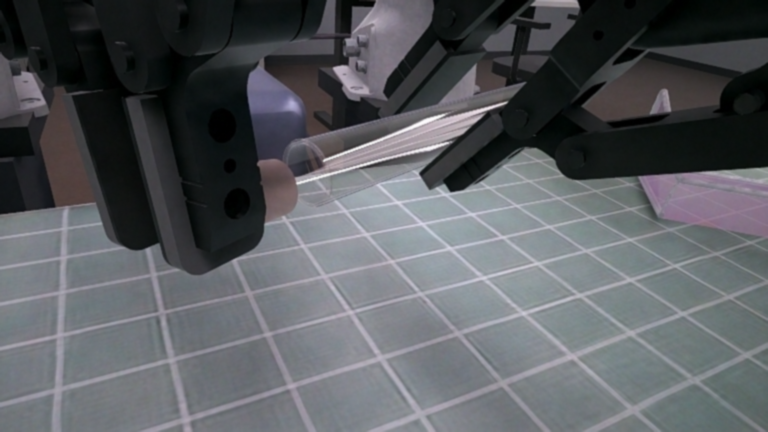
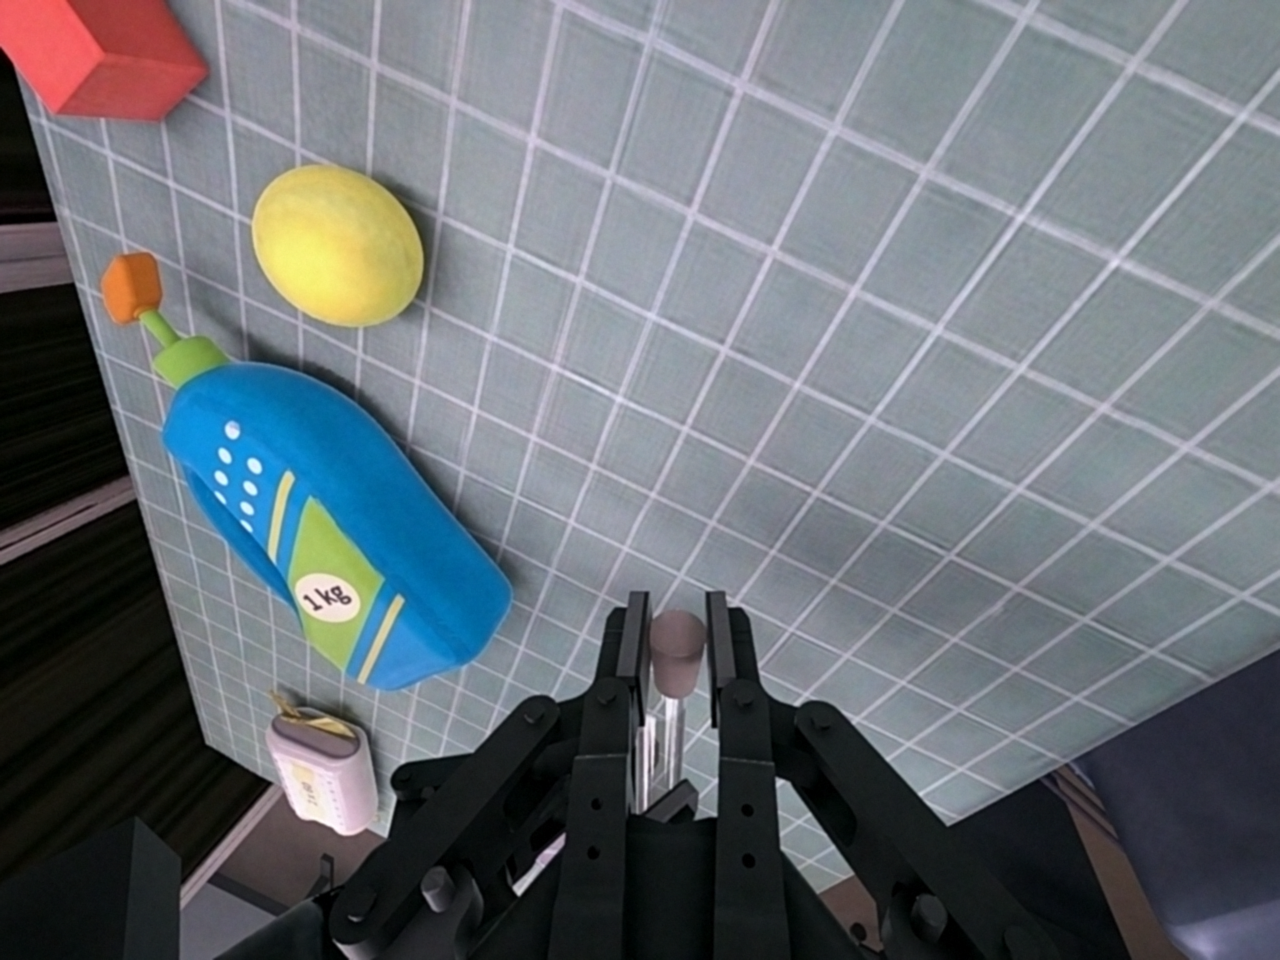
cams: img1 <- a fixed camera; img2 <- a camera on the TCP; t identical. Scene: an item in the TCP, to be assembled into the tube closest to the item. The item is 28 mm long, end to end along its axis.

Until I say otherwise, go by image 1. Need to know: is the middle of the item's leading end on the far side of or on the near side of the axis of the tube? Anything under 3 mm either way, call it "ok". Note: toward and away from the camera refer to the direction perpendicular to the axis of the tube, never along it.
far side
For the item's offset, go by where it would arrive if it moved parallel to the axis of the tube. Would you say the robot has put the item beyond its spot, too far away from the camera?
Yes
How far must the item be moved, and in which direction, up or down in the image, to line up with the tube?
1.0 mm up
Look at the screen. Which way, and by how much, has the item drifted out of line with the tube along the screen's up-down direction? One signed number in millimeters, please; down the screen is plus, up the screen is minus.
+1.0 mm
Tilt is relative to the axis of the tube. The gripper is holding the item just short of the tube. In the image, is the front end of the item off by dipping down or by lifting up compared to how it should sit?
down
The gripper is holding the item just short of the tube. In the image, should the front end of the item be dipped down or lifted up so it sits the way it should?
up
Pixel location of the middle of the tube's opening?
(304, 174)
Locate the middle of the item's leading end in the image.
(280, 186)
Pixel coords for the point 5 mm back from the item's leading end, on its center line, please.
(265, 190)
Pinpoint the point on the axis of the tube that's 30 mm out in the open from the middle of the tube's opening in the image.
(206, 206)
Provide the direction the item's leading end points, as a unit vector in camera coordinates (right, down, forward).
[0.66, -0.25, 0.71]
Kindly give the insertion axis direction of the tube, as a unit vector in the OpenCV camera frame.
[0.65, -0.30, 0.69]
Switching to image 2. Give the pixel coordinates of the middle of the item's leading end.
(675, 680)
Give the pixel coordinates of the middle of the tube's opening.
(661, 695)
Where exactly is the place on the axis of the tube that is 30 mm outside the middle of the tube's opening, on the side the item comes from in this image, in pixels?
(663, 638)
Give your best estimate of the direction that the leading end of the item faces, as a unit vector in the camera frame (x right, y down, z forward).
[0.01, 0.82, 0.57]
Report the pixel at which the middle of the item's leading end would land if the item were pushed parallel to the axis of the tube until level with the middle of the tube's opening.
(674, 689)
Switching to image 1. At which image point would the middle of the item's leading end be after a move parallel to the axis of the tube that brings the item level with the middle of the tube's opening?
(294, 181)
